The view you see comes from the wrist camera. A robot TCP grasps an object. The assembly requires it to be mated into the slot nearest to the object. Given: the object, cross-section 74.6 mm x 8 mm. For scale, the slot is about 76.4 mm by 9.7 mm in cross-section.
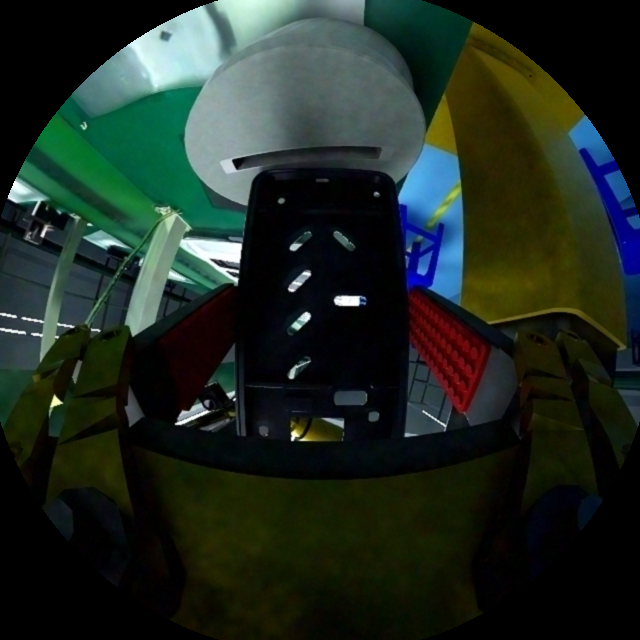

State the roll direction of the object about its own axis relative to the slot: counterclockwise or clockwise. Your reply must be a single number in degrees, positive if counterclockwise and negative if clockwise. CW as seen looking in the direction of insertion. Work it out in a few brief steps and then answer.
Across its leading end, its midline runs from (262, 173) to (385, 175)
Matched to the slot, that would run from (262, 174) to (385, 175)
So it's rolled about 1° clockwise
Answer: -1

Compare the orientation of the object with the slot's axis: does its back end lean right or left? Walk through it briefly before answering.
Leading end at (323, 171)
50 mm back along its center line: (323, 255)
If it were straight, that would be at (332, 256)
The difference has a component of 9.3 px left
At about 2.24 px/mm, that's 9.3 / 2.24 = 4.2 mm
Its back end leans asin(4.2 / 50) = 5° that way, so its leading end points right
Answer: Left

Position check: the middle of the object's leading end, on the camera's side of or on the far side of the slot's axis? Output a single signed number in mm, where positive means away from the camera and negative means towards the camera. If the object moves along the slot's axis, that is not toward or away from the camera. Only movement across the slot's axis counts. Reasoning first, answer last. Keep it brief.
Leading end at (323, 171), slot at (306, 154)
Gap along the axis ≈ 4.9 mm
Pushed straight in, it lands at (323, 165)
Its miss has a component of 12.4 px away from the camera
Scale that way ≈ 1.23 px/mm
Offset = 12.4 / 1.23 = 10.1 mm
Answer: +10.1

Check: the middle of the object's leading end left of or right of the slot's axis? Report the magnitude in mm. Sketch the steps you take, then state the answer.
Leading end at (323, 171), slot at (306, 154)
Gap along the axis ≈ 4.9 mm
Pushed straight in, it lands at (323, 165)
Its miss has a component of 15.5 px right
Scale that way ≈ 1.92 px/mm
Offset = 15.5 / 1.92 = 8.1 mm
Answer: Right, 8.1 mm

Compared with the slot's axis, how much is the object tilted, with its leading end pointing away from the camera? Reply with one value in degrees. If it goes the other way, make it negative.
+1
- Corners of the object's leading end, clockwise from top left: (260, 169), (387, 171), (383, 180), (263, 178)
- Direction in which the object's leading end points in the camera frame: [0.01, -1.00, 0.10]
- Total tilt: 5 degrees
